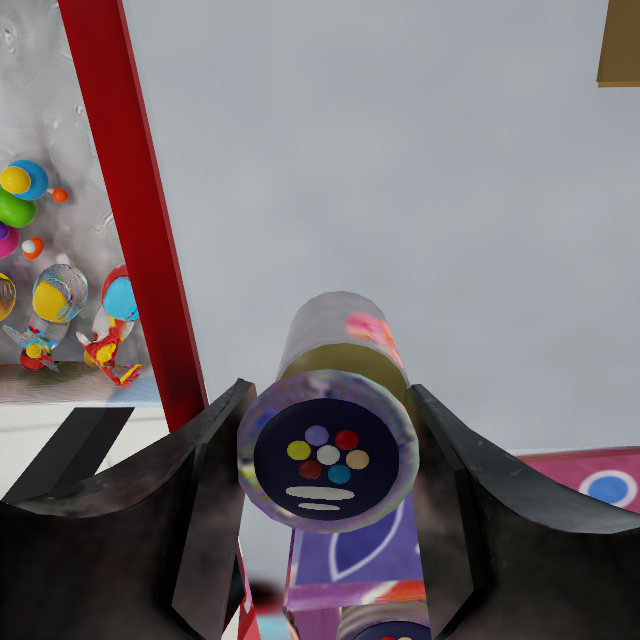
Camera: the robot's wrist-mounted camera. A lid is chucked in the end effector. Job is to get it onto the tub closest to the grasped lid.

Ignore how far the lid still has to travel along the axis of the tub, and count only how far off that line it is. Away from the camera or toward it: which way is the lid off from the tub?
toward
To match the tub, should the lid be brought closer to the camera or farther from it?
Farther
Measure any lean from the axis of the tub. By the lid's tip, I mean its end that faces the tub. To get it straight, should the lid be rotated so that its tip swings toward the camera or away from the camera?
Toward the camera
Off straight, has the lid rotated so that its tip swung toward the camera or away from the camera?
Away from the camera
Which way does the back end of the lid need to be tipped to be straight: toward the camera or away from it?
The back end needs to be tipped away from the camera.
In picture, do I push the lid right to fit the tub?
Yes
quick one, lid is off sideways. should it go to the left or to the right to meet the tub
to the right
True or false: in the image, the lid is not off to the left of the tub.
False
